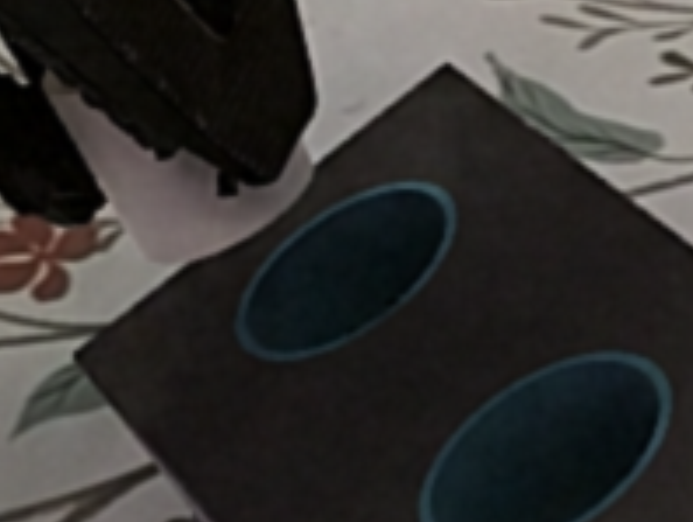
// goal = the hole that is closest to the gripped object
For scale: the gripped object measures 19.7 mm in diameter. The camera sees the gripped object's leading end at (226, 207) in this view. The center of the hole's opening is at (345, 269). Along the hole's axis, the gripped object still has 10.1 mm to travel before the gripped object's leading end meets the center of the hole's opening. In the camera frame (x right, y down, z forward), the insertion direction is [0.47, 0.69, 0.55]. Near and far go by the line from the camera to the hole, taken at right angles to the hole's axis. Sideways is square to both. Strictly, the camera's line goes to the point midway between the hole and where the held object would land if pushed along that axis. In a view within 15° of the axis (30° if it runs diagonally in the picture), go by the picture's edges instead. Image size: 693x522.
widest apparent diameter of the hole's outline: 233 px
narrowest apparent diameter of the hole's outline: 111 px
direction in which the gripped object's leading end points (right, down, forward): [0.42, 0.78, 0.46]
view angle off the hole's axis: 61 degrees
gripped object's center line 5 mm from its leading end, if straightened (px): (200, 171)
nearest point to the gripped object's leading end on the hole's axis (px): (293, 196)
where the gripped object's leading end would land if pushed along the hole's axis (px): (278, 279)

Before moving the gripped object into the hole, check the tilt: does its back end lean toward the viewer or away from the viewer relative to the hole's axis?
away

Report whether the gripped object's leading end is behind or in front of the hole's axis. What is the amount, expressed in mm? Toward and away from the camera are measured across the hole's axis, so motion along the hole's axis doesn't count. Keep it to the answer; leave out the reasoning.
behind, 6.5 mm

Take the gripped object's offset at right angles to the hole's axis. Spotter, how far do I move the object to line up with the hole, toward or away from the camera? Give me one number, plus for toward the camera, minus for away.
+6.5 mm

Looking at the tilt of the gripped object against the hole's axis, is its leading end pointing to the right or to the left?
left

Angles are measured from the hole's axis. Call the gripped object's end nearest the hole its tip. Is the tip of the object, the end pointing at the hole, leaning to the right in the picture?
No
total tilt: 8 degrees
